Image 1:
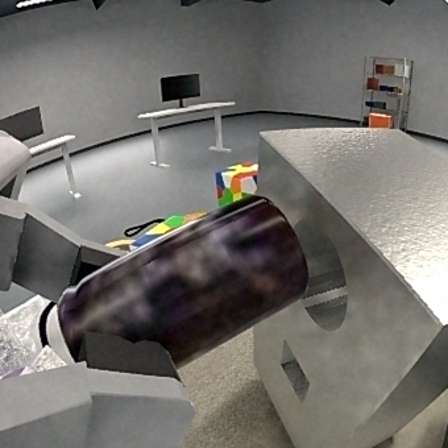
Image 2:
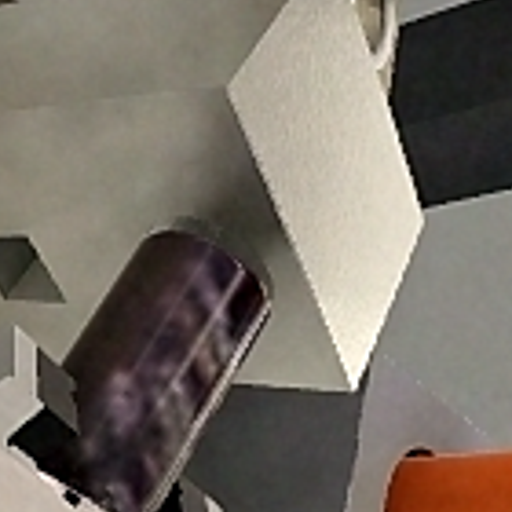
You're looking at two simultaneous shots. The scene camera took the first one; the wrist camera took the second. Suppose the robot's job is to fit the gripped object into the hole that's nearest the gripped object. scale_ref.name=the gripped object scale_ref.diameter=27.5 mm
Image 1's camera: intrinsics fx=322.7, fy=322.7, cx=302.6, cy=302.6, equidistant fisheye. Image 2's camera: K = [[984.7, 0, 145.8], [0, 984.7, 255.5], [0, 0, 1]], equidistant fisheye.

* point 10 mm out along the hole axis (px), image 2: [184, 307]
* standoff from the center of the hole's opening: 7.6 mm
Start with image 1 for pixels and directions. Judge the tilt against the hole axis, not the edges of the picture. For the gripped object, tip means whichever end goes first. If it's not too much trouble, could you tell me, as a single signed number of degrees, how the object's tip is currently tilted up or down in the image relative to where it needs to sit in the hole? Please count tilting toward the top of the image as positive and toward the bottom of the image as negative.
+12°
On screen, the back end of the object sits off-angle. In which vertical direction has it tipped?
Down
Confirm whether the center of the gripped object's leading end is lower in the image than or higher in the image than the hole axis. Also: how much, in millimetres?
9.4 mm higher
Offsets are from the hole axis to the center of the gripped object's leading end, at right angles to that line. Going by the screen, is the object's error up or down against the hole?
The error is up on the screen.
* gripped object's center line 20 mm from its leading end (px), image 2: [154, 361]
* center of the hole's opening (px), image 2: [205, 272]
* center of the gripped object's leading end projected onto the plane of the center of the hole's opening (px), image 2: [223, 248]
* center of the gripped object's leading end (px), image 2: [207, 275]
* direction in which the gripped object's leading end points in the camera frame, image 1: [0.82, -0.47, 0.33]
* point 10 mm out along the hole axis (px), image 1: [278, 286]
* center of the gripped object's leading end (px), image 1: [278, 245]
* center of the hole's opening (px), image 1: [314, 276]
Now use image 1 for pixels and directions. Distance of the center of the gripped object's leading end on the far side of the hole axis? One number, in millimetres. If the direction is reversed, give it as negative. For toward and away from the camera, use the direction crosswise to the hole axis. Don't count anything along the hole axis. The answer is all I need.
-0.7
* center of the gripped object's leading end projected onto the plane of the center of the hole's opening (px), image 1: [306, 239]
